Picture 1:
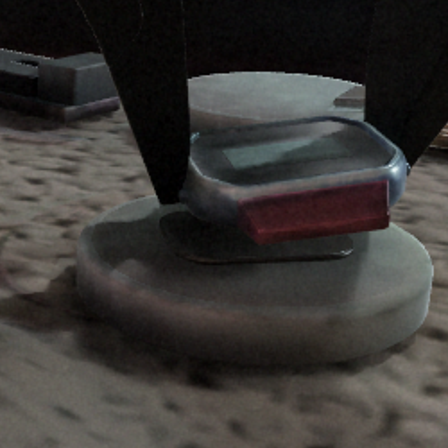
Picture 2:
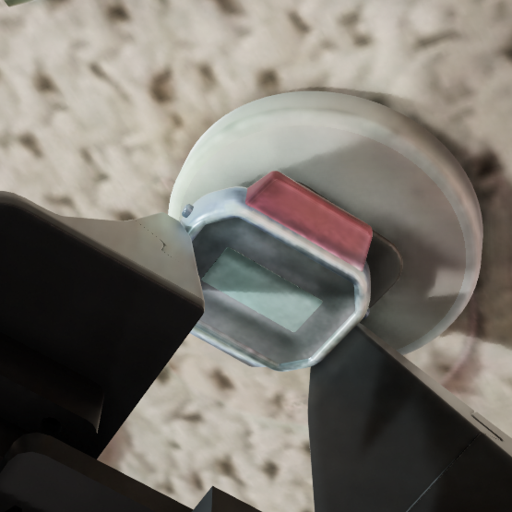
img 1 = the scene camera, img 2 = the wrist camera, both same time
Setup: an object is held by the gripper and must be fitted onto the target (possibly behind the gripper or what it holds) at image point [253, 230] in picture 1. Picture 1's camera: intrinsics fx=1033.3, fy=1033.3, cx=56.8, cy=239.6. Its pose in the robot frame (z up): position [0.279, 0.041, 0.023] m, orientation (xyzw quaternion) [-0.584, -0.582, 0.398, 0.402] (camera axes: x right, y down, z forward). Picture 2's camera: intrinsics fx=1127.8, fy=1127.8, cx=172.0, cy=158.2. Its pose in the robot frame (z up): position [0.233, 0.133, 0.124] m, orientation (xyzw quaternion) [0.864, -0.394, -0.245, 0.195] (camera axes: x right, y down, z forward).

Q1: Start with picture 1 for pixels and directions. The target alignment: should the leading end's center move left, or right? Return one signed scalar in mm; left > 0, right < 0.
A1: 4.5
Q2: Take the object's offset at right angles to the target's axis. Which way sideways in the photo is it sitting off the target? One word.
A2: right
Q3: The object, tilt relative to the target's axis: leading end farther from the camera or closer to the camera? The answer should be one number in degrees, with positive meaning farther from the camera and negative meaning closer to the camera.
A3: 6
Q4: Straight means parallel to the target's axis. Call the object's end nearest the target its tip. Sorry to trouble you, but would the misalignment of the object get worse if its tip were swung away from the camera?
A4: Yes
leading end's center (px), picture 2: [262, 268]
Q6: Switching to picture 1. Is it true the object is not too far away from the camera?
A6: No
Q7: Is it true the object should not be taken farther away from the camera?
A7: Yes
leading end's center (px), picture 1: [285, 190]
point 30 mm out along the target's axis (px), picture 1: [267, 46]
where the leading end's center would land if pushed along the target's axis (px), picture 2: [268, 251]
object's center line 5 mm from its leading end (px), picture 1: [285, 162]
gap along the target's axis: 5.2 mm
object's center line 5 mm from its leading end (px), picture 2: [260, 286]
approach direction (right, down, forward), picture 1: [0.00, 0.93, 0.36]
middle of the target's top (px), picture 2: [311, 254]
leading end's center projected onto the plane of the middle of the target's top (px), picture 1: [282, 219]
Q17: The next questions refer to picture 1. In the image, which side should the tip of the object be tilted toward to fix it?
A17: Left
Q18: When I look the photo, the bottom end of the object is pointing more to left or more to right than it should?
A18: right
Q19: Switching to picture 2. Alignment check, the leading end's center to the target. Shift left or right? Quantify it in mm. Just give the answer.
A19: 7.5 mm right
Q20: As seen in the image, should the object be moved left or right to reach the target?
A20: Right
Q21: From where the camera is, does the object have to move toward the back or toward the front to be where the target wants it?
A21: front
